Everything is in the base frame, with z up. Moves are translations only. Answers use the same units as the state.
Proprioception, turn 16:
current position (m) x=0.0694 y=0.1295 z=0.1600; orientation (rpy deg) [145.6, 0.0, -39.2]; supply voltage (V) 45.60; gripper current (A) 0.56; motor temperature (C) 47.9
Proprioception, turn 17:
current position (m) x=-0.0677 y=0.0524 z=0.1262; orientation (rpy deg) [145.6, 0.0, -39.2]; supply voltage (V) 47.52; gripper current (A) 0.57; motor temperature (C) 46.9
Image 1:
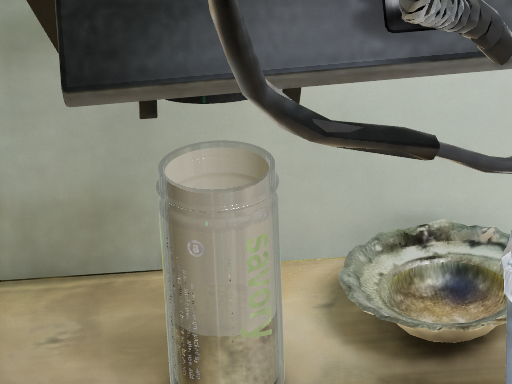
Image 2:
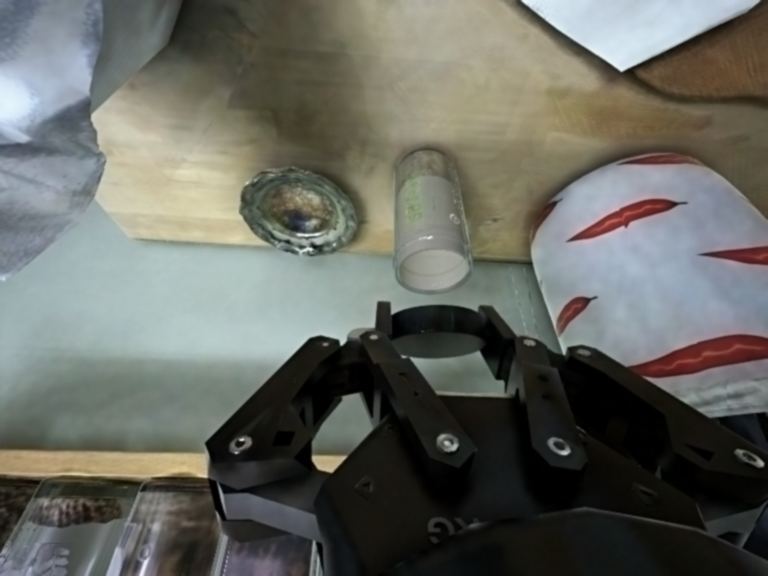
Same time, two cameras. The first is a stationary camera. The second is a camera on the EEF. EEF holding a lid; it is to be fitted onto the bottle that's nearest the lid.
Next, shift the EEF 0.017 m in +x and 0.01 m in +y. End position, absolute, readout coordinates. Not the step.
x=-0.0507 y=0.0624 z=0.1262

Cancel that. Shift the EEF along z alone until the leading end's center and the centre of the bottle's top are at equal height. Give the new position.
x=-0.0677 y=0.0524 z=0.0922

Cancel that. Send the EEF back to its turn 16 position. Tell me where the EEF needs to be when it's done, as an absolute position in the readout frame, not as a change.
x=0.0694 y=0.1295 z=0.1600
